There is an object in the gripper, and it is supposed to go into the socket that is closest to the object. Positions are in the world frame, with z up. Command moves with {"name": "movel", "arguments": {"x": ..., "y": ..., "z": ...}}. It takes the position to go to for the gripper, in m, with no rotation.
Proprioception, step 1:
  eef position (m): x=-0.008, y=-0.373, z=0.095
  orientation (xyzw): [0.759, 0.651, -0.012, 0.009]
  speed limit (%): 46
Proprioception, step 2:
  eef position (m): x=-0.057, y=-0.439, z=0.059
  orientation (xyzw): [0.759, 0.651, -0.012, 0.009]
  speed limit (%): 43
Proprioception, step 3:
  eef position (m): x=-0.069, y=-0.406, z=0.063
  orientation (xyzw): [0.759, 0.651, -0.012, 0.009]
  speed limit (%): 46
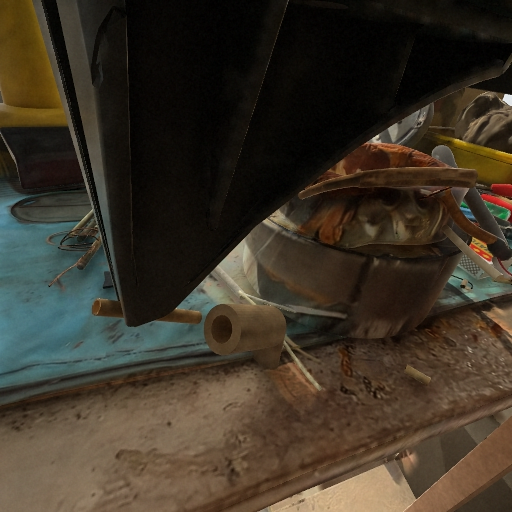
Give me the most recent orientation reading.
[0.759, 0.651, -0.012, 0.009]
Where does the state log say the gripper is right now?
x=-0.069, y=-0.406, z=0.063
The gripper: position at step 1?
x=-0.008, y=-0.373, z=0.095
